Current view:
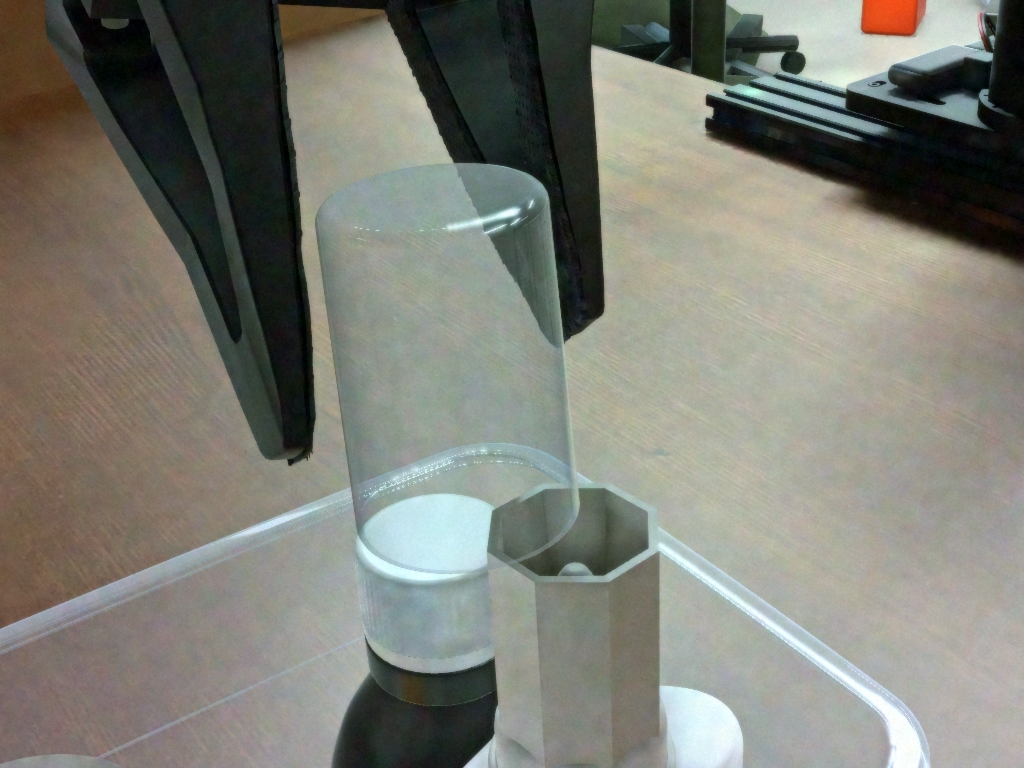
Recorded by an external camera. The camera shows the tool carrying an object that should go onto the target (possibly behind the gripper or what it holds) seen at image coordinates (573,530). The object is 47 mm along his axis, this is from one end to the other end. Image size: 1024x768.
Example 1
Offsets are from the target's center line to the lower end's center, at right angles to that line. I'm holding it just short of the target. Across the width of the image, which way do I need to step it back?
To the right.
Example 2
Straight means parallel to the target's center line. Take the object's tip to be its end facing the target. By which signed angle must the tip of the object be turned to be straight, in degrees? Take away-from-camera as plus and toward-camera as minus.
+4°
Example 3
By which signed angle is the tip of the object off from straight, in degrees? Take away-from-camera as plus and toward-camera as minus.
-4°
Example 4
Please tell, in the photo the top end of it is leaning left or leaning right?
left
